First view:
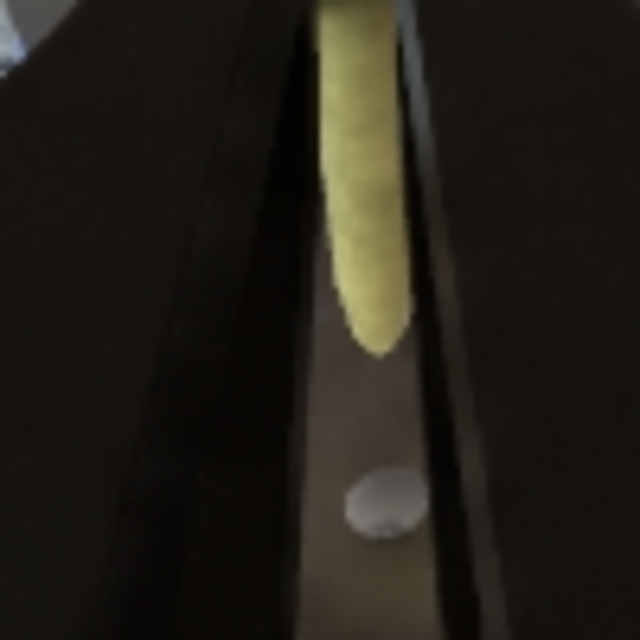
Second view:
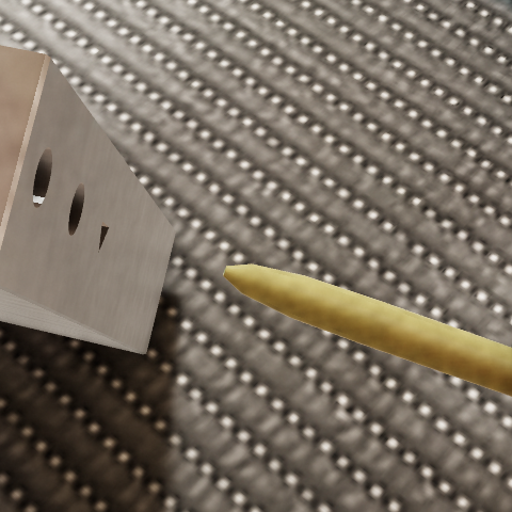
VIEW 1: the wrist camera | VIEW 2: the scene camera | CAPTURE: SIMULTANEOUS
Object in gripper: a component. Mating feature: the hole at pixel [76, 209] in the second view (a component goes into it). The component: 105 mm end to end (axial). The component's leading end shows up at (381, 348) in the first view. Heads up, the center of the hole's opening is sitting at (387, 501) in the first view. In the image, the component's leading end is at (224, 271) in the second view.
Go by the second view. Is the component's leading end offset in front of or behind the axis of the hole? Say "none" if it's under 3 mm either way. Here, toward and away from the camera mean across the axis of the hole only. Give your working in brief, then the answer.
The second view: leading end at (224, 271), hole at (76, 209)
The first view: leading end at (381, 348), hole at (387, 501)
Let g be the gap along the axis, d the offset away from the second view's camera, and s the offset downward in the second view
s ≈ 3.8 mm
In the second view it looks 20.9 mm out along the axis: 0.97 g + 0.26 d = 20.9
In the first view it looks 11.6 mm out along the axis: 0.22 g + 0.81 d + 0.54 s = 11.6
Solving: g = 19.8 mm, d = 6.4 mm
Final answer: behind
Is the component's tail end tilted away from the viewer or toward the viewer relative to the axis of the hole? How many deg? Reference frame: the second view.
away, 14 degrees
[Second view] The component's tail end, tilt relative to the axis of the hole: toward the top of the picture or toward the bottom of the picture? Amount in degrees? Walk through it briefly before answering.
Leading end at (224, 271)
30 mm back along its center line: (430, 343)
If it were straight, that would be at (449, 320)
The difference has a component of 27.7 px toward the bottom of the picture
At about 7.51 px/mm, that's 27.7 / 7.51 = 3.7 mm
Its tail end leans asin(3.7 / 30) = 7° that way, so its leading end points toward the top of the picture
Final answer: down, 7 degrees
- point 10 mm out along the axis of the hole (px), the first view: (387, 474)
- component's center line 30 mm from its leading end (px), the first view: (365, 96)
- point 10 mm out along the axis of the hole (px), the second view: (150, 225)
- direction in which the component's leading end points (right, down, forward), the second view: [-0.94, -0.33, -0.11]
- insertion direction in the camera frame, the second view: [-0.97, -0.21, 0.14]
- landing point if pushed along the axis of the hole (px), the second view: (82, 239)
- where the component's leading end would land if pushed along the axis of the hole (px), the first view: (382, 416)
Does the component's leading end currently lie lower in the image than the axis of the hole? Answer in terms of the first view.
no
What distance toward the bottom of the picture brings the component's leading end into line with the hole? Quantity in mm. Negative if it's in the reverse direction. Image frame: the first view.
7.5
